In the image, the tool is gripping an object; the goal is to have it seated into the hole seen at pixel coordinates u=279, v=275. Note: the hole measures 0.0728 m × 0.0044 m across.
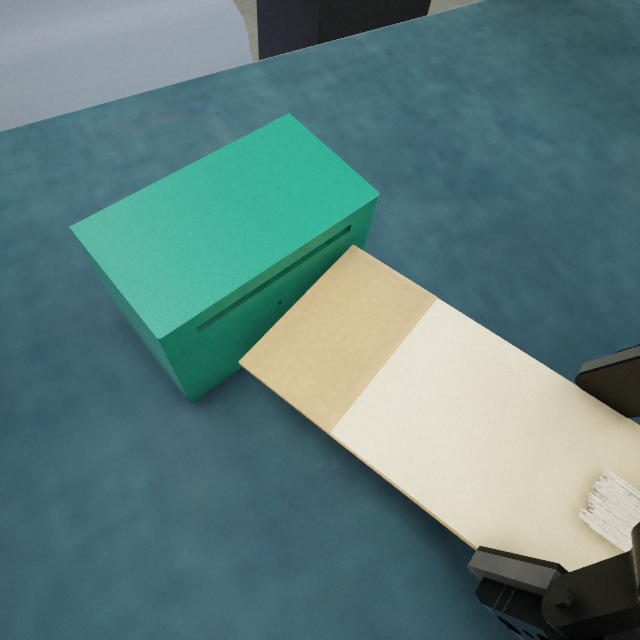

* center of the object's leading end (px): (298,299)
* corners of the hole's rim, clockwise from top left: (196,327), (351,224), (349,231), (198,333)
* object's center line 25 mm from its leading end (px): (349,335)
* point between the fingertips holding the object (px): (551,476)
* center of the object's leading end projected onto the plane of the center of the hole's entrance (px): (286,285)

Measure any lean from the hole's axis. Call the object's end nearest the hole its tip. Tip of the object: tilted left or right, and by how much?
Left by 10.0°

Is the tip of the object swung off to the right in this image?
No.

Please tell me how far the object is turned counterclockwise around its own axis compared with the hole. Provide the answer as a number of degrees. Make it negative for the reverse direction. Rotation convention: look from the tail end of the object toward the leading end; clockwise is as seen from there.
1.3

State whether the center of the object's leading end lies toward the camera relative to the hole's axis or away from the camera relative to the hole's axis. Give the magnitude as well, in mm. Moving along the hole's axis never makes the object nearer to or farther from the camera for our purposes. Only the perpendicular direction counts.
12 mm away

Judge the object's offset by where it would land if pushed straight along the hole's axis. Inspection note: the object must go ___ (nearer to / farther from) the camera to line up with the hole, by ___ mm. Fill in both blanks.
Nearer to, 12 mm
